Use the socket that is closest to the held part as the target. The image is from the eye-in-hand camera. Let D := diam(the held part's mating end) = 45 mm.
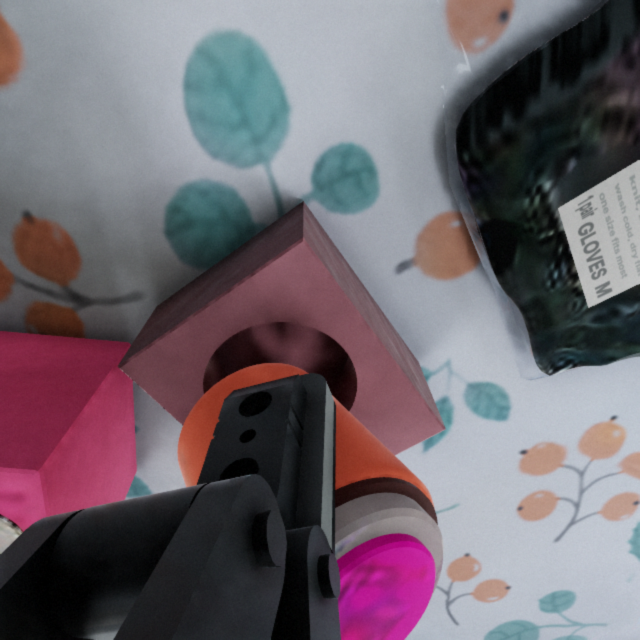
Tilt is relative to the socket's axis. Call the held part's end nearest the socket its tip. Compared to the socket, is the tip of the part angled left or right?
Left.

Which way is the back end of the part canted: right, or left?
It's canted right.

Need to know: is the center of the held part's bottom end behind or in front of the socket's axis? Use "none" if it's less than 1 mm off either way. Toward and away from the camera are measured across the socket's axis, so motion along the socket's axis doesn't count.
Behind

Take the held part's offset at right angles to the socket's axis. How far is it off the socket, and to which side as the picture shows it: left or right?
6 mm to the left

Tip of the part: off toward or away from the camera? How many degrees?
Away, 10°

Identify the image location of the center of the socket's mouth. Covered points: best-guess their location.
[280, 389]

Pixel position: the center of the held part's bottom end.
[256, 432]

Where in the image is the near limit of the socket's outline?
[288, 321]

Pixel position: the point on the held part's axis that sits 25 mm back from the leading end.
[291, 487]

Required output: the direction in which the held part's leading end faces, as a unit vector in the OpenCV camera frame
[-0.45, -0.32, 0.83]

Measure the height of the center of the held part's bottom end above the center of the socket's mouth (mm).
10

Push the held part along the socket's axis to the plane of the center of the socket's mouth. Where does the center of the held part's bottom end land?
[259, 410]

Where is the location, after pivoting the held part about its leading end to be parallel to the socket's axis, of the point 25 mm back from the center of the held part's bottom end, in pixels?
[247, 505]
